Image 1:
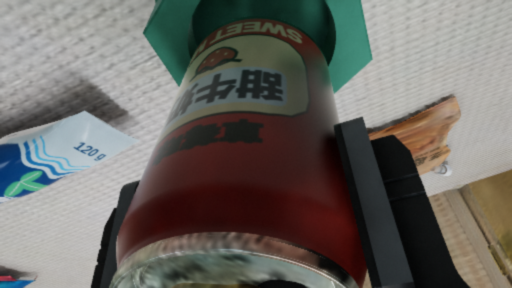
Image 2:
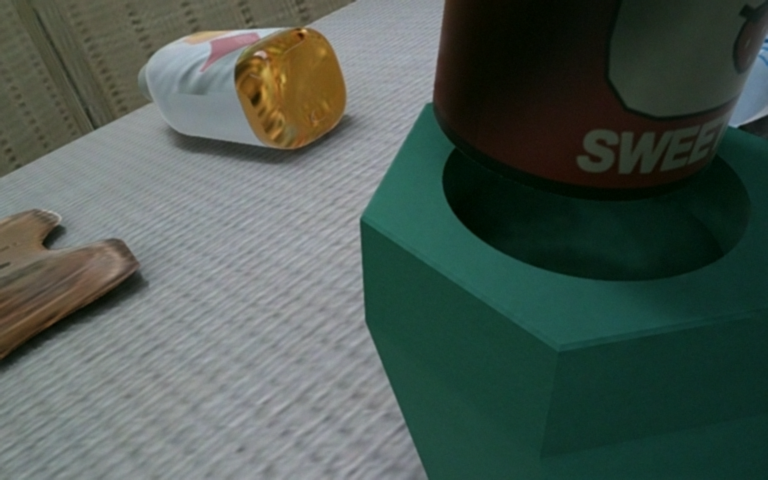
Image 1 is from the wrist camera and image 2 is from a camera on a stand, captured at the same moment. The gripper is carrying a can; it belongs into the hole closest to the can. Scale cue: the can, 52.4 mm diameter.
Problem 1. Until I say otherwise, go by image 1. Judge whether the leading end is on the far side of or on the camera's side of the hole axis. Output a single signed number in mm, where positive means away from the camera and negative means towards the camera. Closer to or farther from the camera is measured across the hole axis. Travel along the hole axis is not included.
11
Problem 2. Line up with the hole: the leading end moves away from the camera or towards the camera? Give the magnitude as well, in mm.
towards, 11 mm
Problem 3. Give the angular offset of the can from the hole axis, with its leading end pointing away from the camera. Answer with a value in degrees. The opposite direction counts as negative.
4.0
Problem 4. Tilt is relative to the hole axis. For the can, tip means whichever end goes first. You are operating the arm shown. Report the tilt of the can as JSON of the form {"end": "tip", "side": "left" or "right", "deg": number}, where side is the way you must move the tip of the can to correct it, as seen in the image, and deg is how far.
{"end": "tip", "side": "left", "deg": 4.2}
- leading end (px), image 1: (258, 84)
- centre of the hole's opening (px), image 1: (261, 47)
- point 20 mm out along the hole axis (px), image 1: (264, 77)
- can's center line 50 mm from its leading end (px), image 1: (249, 179)
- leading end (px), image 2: (569, 118)
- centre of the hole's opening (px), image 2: (591, 182)
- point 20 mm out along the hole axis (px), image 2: (609, 82)
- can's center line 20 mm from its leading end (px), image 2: (597, 17)
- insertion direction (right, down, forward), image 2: [0.02, 0.78, 0.63]
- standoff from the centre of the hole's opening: 7 mm
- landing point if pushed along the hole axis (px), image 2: (565, 150)
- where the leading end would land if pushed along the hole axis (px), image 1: (258, 74)
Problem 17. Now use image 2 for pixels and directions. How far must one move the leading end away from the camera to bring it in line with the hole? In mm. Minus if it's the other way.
-10
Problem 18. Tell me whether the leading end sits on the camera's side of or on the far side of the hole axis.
far side
